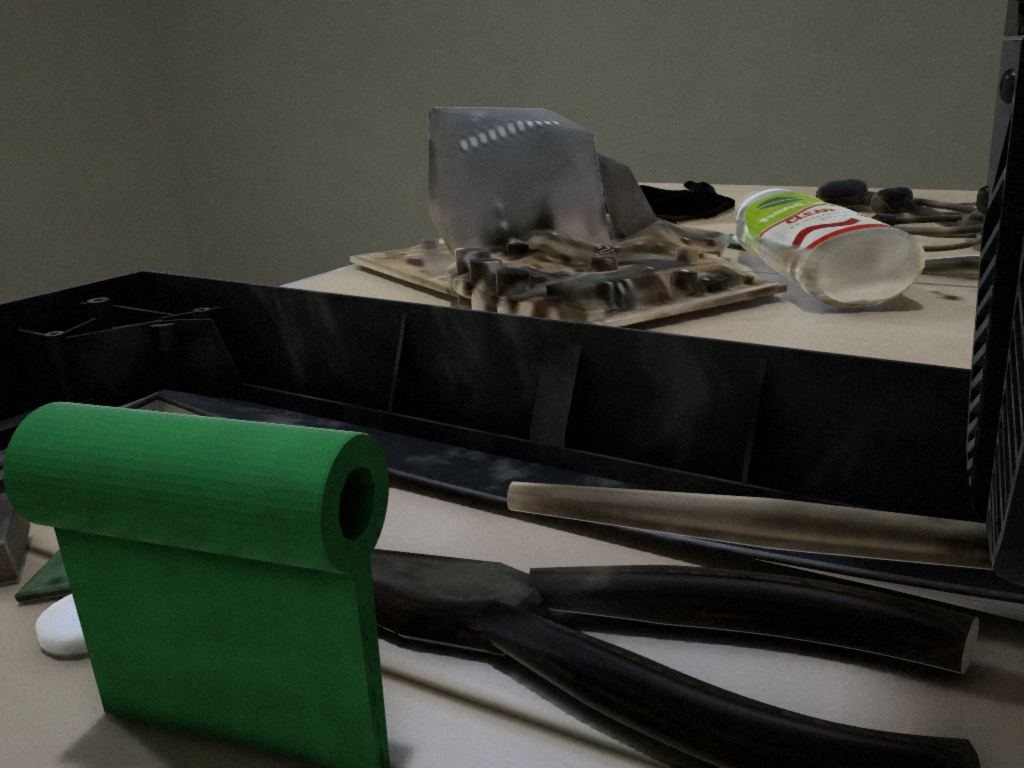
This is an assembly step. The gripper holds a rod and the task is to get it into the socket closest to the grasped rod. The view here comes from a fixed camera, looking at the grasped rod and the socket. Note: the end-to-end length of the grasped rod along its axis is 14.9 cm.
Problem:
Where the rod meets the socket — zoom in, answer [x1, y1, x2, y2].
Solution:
[280, 260, 760, 740]
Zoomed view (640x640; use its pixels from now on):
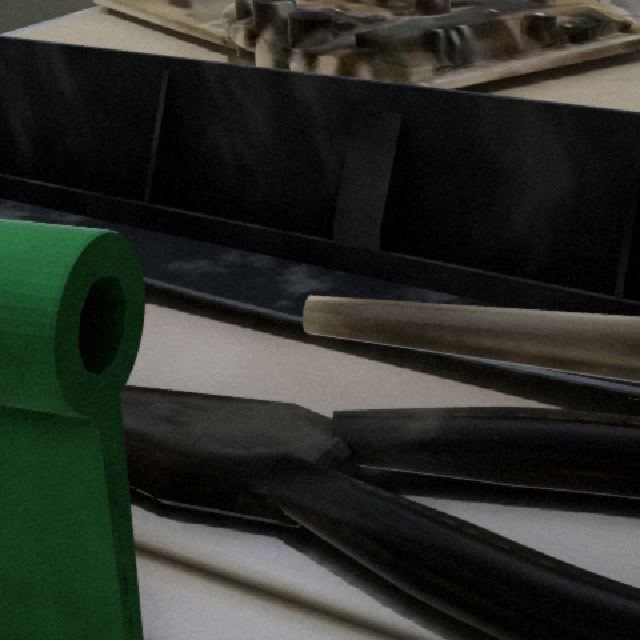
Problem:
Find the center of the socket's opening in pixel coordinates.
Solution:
[102, 323]
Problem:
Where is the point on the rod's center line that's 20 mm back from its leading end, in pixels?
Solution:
[488, 333]
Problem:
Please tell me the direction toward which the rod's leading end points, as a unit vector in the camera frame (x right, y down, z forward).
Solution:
[-0.93, -0.06, 0.36]
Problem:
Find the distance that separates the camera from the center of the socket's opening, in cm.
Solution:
14.6 cm
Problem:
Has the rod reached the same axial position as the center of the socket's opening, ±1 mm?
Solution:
No
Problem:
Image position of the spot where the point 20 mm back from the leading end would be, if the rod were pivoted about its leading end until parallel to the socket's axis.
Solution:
[489, 336]
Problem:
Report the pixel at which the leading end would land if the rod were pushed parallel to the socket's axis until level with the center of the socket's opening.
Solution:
[101, 289]
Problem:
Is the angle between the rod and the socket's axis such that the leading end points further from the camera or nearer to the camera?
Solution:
Further
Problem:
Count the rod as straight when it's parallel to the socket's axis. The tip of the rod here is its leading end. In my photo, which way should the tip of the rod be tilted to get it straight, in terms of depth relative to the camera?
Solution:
Toward the camera
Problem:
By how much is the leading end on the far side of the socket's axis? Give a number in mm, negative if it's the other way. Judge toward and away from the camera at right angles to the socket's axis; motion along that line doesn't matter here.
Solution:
-1.5
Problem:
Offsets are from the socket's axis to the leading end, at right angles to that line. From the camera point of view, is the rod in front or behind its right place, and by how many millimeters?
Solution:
In front, 1.5 mm
